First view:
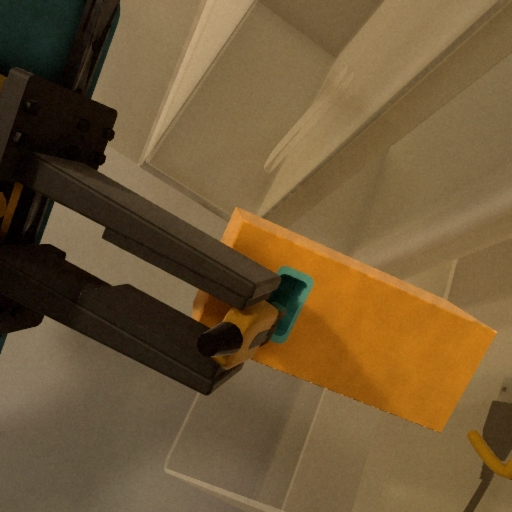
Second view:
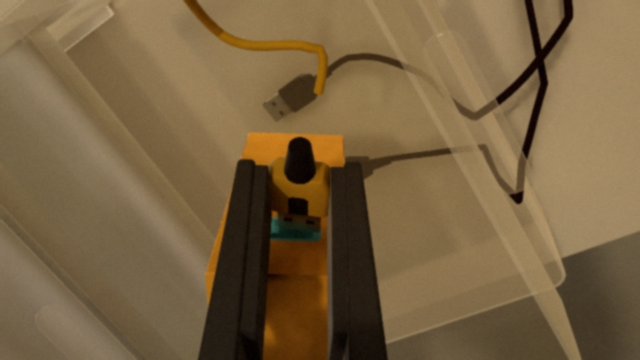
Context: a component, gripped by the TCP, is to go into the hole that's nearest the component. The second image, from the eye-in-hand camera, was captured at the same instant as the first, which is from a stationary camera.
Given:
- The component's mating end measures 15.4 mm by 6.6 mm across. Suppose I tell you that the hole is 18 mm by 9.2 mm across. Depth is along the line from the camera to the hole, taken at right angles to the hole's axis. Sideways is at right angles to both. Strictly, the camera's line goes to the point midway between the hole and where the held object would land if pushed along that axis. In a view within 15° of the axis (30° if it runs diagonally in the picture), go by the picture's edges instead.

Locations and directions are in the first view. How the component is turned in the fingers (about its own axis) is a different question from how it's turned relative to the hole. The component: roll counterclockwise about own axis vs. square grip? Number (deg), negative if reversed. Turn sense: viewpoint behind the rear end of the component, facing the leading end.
-7
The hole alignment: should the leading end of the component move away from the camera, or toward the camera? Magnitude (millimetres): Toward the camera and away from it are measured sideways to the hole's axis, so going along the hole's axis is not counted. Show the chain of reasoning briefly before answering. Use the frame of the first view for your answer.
The first view: leading end at (271, 322), hole at (282, 305)
The second view: leading end at (300, 223), hole at (282, 228)
Let g be the gap along the axis, d the offset away from the first view's camera, and s the offset to the right in the first view
s ≈ -4.9 mm
In the first view it looks 3.0 mm out along the axis: 0.34 g + 0.94 d + 0.05 s = 3.0
In the second view it looks 1.4 mm out along the axis: 0.82 g + 0.39 d + 0.42 s = 1.4
Solving: g = 3.1 mm, d = 2.3 mm
Final answer: Toward, 2.3 mm
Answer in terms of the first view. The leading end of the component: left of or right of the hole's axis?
Left
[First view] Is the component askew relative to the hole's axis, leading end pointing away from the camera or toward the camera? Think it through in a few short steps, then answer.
Leading end at (271, 322)
30 mm back along its center line: (226, 338)
If it were straight, that would be at (288, 367)
The difference has a component of 44.3 px toward the camera
At about 4.06 px/mm, that's 44.3 / 4.06 = 10.9 mm
Its rear end leans asin(10.9 / 30) = 21° that way, so its leading end points away from the camera
Final answer: Away
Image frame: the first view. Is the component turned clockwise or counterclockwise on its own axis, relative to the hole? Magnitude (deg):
Clockwise, 6 degrees
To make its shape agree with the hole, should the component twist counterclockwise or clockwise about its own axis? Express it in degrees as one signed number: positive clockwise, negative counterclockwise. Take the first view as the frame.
-6
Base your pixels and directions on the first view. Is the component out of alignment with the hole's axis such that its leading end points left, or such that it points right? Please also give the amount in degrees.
Right, 21 degrees
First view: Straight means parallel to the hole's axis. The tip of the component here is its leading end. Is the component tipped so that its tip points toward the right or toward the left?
Its tip points toward the right.
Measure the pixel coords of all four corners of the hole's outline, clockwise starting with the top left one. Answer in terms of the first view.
(281, 271), (309, 283), (283, 338), (255, 326)
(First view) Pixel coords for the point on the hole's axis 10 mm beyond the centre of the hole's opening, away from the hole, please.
(287, 316)
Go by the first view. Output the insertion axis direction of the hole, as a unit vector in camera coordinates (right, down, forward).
[-0.10, -0.21, 0.97]
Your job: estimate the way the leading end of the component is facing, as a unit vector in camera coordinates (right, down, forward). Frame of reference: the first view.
[0.38, 0.00, 0.93]
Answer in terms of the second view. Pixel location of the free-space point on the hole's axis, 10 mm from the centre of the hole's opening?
(282, 199)
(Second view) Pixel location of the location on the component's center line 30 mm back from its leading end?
(300, 168)
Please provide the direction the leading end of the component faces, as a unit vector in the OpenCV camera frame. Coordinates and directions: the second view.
[-0.03, 0.50, 0.86]
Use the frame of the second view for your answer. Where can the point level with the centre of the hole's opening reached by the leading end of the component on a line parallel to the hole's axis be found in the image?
(300, 232)
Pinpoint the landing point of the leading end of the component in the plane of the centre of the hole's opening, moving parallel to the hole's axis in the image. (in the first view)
(269, 319)
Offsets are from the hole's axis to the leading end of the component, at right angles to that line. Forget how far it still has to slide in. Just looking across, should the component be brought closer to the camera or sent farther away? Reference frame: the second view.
farther away
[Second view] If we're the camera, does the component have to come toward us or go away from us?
away from us
